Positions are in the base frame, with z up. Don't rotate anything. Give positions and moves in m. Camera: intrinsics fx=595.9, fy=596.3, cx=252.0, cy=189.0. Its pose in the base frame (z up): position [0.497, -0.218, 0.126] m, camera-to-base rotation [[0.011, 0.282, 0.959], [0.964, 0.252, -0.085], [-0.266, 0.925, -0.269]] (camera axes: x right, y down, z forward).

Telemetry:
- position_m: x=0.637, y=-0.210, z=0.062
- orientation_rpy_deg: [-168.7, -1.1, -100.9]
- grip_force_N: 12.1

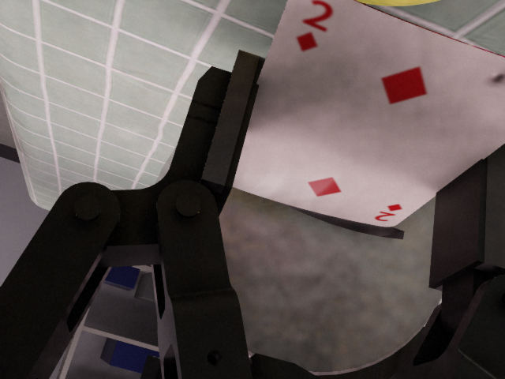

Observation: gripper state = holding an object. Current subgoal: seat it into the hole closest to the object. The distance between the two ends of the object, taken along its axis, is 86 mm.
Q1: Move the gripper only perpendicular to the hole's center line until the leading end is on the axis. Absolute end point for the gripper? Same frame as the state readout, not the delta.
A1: x=0.640, y=-0.202, z=0.059
